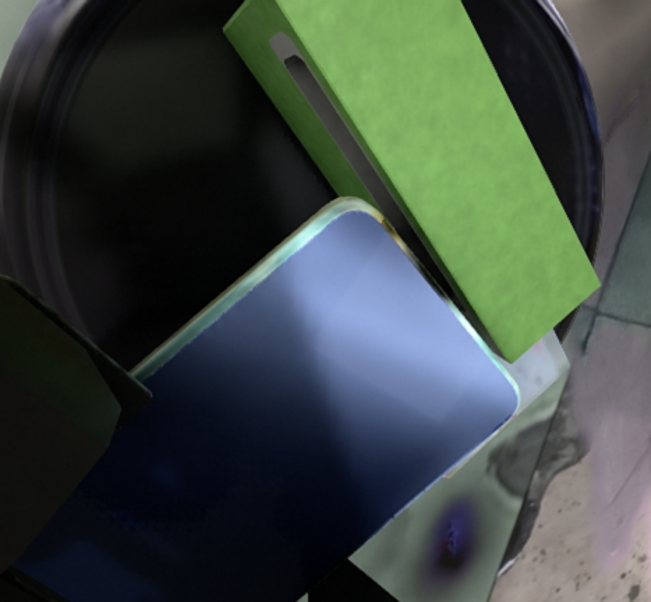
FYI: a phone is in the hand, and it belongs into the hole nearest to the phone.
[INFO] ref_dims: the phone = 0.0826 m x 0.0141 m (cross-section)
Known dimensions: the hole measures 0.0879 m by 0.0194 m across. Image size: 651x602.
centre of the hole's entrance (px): (381, 196)
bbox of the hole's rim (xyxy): [281, 52, 469, 315]
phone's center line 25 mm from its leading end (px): (380, 356)
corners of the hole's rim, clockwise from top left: (281, 60), (298, 52), (469, 315), (441, 299)
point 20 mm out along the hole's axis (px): (327, 239)
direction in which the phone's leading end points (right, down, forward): [0.76, -0.65, 0.01]
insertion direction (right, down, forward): [0.76, -0.63, 0.16]
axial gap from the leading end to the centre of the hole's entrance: 5.1 mm
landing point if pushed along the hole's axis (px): (461, 287)
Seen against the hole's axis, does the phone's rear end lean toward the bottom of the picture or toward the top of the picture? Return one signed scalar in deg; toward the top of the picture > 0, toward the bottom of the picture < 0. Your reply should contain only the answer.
-1.2
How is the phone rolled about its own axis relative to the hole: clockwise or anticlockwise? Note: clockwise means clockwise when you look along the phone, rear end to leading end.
anticlockwise
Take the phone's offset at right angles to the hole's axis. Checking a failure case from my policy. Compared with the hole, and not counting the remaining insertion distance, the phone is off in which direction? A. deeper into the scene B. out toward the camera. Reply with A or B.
B
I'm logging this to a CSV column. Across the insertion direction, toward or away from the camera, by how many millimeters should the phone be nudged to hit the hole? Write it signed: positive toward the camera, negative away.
-6.6
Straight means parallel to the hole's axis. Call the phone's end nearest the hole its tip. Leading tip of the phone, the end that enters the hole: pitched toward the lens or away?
Toward the lens
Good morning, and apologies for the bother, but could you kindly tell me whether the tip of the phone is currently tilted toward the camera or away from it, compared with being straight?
Toward
